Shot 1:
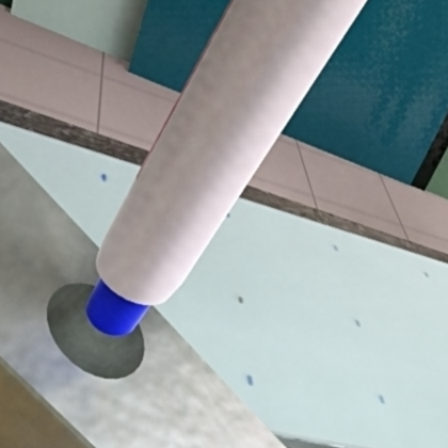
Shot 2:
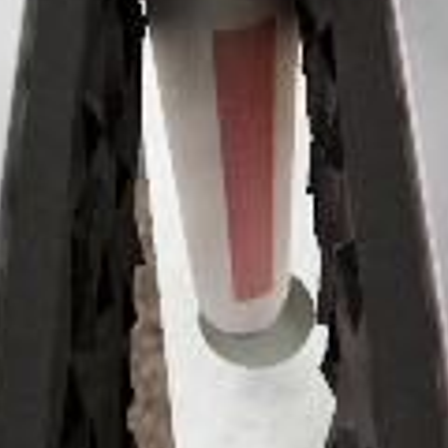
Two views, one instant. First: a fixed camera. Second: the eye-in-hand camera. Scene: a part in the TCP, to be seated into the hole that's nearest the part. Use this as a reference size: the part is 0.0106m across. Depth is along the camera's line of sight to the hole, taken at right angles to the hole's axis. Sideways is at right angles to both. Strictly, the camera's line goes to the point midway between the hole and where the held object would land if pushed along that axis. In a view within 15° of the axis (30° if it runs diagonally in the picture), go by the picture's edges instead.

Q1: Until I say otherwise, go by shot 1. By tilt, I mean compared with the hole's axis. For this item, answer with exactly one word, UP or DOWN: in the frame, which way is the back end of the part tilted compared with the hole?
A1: UP

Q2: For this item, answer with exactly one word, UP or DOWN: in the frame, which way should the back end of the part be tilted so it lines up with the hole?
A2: DOWN

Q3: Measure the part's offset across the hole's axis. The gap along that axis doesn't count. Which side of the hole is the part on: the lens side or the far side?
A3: the far side

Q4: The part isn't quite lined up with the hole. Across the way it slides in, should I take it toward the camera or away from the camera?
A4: toward

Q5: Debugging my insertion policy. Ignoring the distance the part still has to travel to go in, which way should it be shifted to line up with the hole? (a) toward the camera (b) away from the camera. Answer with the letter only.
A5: a
